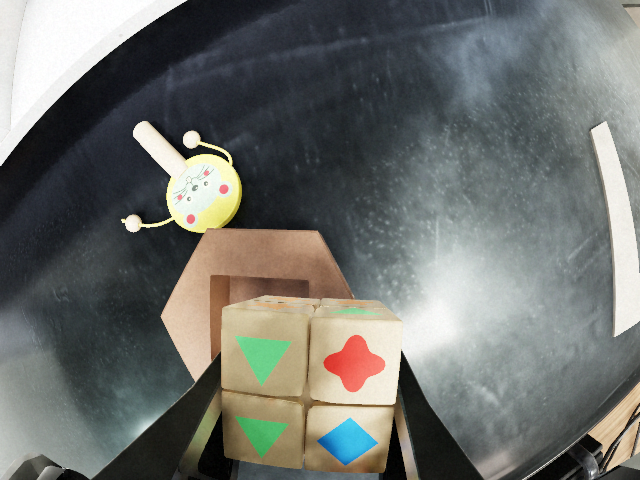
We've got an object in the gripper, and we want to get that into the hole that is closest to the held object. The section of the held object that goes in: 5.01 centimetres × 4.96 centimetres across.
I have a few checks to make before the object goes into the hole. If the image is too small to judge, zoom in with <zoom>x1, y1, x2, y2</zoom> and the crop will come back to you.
<zoom>190, 140, 530, 480</zoom>
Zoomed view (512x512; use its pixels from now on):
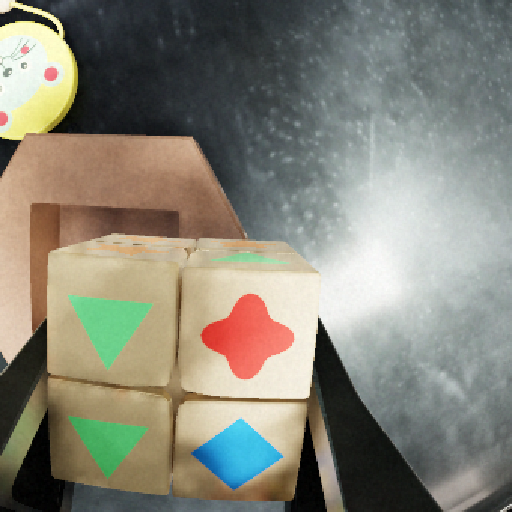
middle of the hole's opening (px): (100,283)
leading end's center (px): (193,322)
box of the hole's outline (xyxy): [30, 201, 179, 361]
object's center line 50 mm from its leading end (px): (174,396)
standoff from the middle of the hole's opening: 22.9 mm
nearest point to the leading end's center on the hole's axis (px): (80,301)
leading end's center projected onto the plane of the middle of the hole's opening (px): (198,300)
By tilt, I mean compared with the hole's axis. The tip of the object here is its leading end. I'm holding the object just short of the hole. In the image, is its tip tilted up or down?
Down
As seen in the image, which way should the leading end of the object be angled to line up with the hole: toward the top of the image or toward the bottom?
top
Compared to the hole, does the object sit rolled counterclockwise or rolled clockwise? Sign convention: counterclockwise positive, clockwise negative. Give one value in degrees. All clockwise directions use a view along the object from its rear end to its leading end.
-1
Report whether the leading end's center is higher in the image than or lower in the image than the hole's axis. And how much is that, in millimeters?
lower, 4.8 mm
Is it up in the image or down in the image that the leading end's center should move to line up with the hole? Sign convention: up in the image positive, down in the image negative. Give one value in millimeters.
4.8
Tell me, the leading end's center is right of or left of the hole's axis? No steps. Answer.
right
